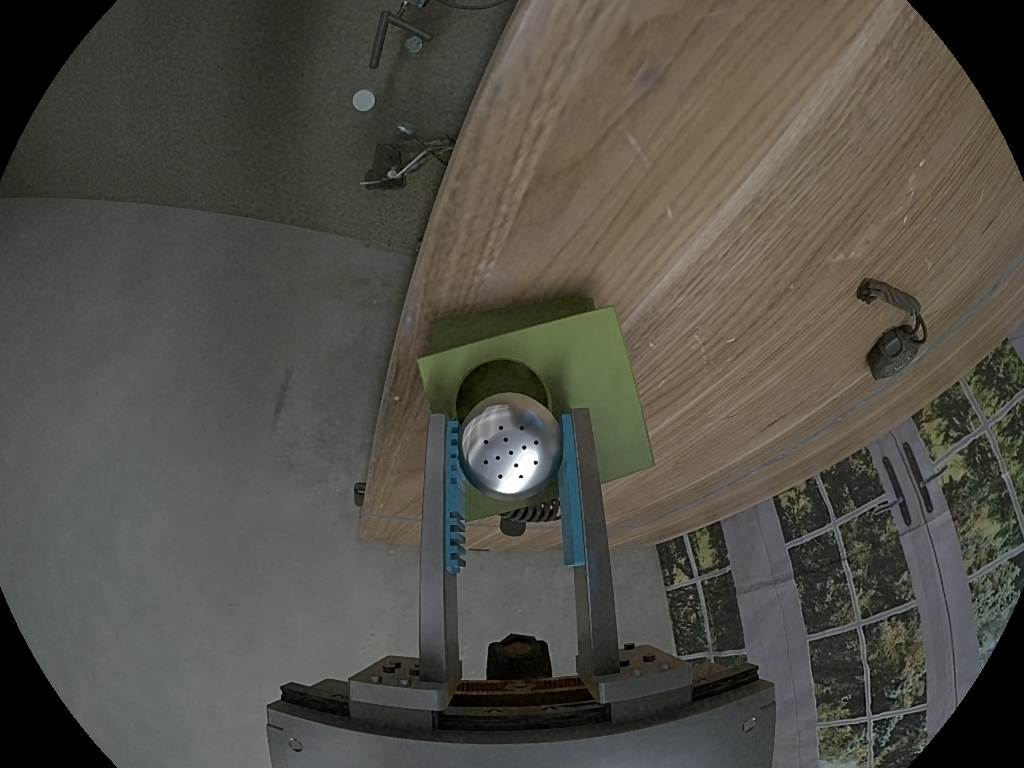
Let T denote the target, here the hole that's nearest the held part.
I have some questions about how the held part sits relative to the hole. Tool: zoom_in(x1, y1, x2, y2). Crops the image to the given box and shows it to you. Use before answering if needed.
zoom_in(370, 330, 610, 570)
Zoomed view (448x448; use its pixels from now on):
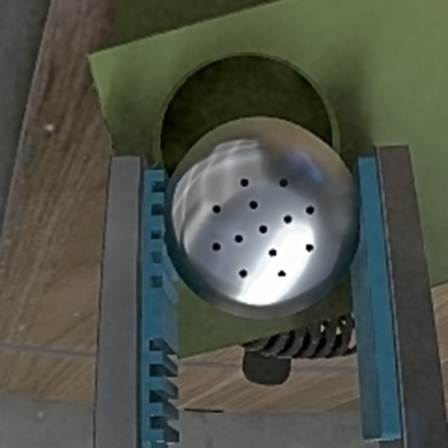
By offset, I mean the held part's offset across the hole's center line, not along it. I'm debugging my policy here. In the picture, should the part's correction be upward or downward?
Upward
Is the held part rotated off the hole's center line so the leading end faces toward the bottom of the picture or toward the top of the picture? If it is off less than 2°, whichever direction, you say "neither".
neither
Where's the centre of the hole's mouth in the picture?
[246, 146]
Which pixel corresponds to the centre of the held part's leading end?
[259, 206]
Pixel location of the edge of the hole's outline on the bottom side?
[246, 238]
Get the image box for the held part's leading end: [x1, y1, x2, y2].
[170, 116, 348, 291]
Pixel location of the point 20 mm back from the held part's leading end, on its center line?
[262, 227]
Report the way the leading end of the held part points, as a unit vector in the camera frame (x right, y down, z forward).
[-0.03, -0.02, 1.00]
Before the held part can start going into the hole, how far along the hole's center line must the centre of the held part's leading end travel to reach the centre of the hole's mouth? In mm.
Unclear from nearly end-on: roughly 1 to 16 mm. A look from the side would help.
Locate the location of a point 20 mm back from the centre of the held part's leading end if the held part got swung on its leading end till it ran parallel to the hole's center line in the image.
[262, 225]
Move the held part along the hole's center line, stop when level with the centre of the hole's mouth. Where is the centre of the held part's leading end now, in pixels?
[258, 197]
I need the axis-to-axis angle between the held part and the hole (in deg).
0.8°
